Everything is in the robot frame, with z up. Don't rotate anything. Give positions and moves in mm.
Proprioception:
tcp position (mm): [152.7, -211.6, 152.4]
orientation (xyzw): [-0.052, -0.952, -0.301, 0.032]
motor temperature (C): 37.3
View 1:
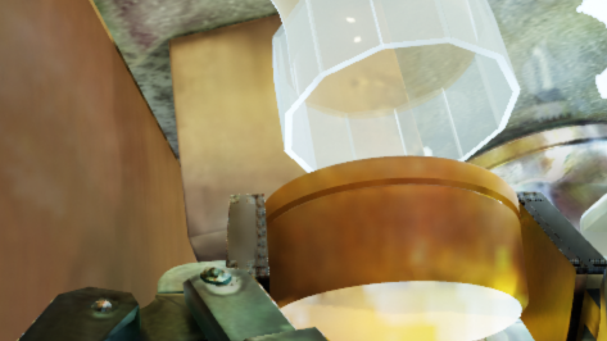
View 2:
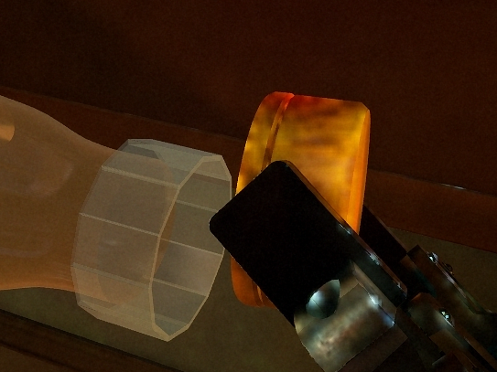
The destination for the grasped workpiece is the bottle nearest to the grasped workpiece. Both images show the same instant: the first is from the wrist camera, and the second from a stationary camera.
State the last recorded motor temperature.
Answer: 37.3 C

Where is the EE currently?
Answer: [152.7, -211.6, 152.4]

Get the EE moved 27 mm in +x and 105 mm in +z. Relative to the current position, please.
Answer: [27.0, 0.0, 105.0]

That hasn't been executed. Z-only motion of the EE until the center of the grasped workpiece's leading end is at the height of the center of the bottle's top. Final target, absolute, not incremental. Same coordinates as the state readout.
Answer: [152.7, -211.6, 139.9]
